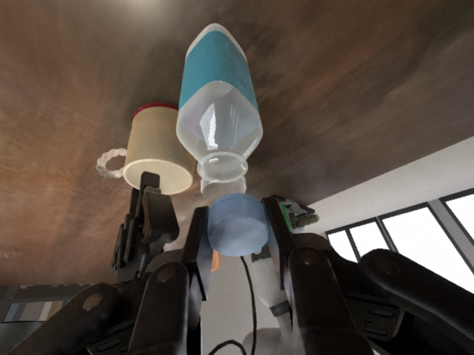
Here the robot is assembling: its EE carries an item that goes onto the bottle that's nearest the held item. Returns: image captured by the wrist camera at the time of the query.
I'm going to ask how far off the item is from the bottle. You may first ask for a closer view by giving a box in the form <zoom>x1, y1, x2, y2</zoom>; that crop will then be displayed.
<zoom>180, 160, 290, 270</zoom>
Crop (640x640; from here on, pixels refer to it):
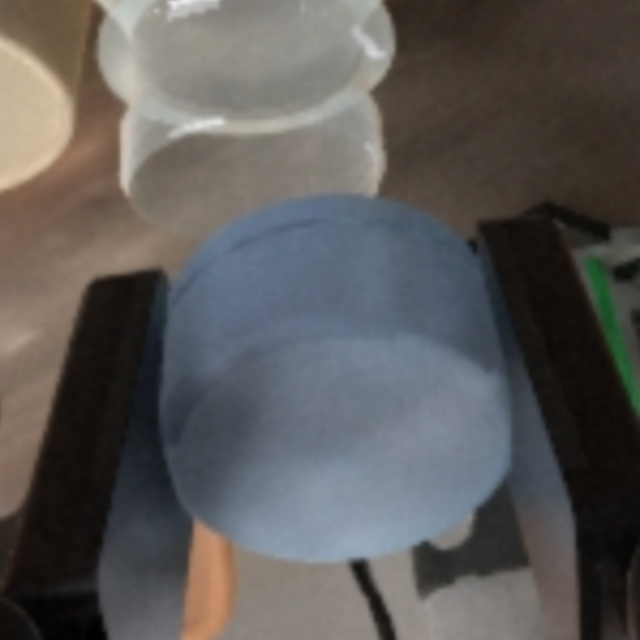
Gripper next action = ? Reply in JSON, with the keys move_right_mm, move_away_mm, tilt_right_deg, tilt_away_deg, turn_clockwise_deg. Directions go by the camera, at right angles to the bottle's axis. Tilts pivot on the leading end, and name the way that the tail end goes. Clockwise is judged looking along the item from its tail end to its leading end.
{"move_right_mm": -6.3, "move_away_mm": 0.0, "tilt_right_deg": 1, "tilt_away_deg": 24, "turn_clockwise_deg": 0}
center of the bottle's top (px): (254, 184)
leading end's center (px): (329, 321)
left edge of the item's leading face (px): (164, 333)
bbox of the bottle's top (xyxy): [122, 113, 385, 242]
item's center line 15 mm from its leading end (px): (340, 449)
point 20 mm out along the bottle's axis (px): (265, 376)
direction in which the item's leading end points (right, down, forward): [-0.07, -0.54, 0.84]
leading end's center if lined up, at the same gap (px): (262, 326)
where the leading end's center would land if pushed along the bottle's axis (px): (316, 180)
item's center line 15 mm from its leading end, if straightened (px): (343, 484)
